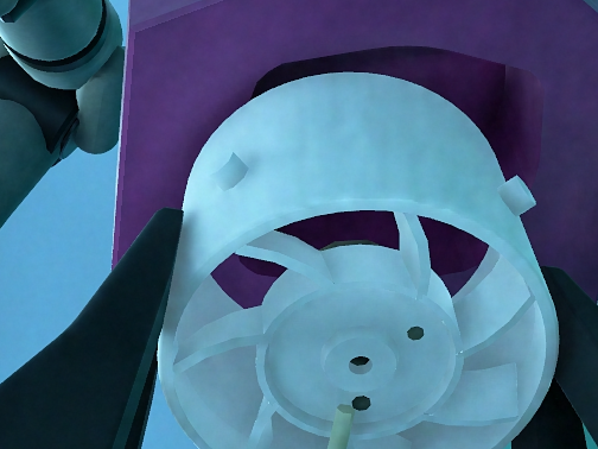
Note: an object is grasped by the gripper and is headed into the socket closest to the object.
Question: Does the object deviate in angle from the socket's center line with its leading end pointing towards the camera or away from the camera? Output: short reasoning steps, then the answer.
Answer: Leading end at [346, 219]
30 mm back along its center line: [358, 348]
If it were straight, that would be at [379, 379]
The difference has a component of 29.9 px towards the camera
At about 4.6 px/mm, that's 29.9 / 4.6 = 6.5 mm
Its rear end leans asin(6.5 / 30) = 13° that way, so its leading end points away from the camera
=> away
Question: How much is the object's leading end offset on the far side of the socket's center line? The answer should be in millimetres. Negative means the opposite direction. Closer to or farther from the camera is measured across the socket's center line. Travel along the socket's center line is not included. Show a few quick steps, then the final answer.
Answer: Leading end at [346, 219], socket at [384, 179]
Gap along the axis ≈ 8.1 mm
Pushed straight in, it lands at [338, 184]
Its miss has a component of 6.3 px towards the camera
Scale that way ≈ 4.46 px/mm
Offset = 6.3 / 4.46 = 1.4 mm
=> -1.4
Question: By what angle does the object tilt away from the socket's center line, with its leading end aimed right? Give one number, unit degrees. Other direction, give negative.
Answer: +3
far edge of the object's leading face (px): [375, 340]
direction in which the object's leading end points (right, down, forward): [-0.06, -0.49, 0.87]
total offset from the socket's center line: 7.6 mm
